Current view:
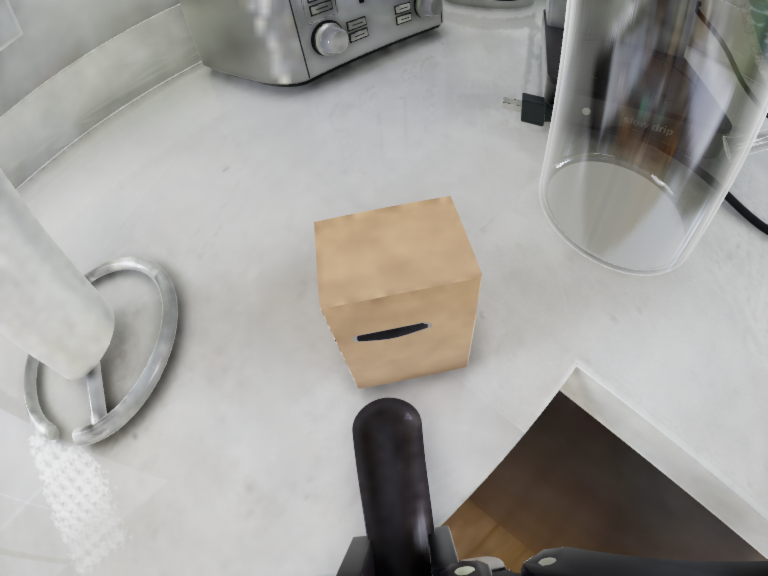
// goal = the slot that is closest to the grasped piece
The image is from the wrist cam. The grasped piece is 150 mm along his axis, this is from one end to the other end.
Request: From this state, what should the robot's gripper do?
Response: Tilt the grasped piece's back end 4.3° further from the camera, pivoting on its leading end. Shift the grasped piece 8 mm to the right and 15 mm nearer to the camera. Then slide it straight in.
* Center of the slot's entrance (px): [392, 333]
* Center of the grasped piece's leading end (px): [383, 399]
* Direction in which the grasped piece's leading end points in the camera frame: [-0.13, -0.75, 0.65]
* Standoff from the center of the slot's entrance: 19 mm
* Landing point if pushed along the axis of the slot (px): [375, 355]
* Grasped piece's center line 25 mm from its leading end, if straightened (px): [394, 463]
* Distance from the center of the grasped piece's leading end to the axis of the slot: 17 mm
